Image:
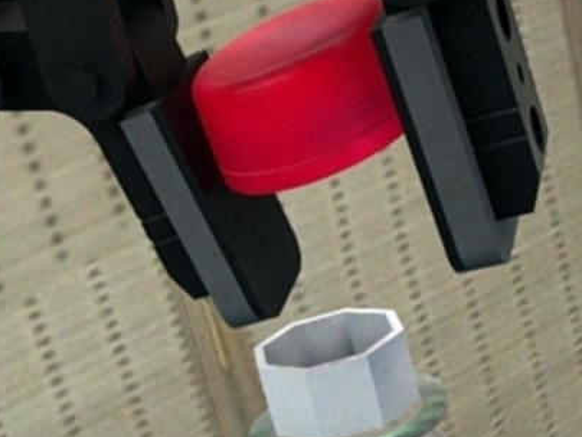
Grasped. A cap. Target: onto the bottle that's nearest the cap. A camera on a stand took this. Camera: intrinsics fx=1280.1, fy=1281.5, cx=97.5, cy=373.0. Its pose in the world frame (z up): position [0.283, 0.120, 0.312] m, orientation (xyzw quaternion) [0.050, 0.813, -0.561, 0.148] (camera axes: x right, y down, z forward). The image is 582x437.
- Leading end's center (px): (325, 138)
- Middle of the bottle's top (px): (326, 338)
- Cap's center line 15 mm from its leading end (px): (285, 43)
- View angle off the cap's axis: 71°
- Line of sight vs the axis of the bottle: 70°
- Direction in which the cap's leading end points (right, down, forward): [0.44, 0.80, 0.40]
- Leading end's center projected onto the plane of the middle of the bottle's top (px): (379, 353)
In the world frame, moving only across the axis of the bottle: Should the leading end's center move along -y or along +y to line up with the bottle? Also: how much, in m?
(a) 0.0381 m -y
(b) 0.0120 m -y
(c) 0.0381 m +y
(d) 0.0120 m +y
b
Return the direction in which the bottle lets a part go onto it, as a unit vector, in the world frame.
[0.00, 0.00, -1.00]
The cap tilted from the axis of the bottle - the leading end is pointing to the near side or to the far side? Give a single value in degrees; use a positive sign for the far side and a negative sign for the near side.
+7
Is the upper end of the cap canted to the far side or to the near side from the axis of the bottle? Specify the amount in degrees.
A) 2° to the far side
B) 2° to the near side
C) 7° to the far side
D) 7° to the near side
D
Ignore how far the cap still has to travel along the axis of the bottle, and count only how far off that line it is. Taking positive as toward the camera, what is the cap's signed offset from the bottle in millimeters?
+11.9 mm
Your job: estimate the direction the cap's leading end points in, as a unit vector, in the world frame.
[-0.15, -0.12, -0.98]
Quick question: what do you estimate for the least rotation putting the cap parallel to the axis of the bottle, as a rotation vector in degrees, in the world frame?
[7, -9, 0]
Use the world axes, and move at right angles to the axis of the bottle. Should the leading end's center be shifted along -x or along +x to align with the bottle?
+x
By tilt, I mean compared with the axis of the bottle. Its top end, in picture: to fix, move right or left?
right
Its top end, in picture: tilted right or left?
left
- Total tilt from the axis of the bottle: 11°
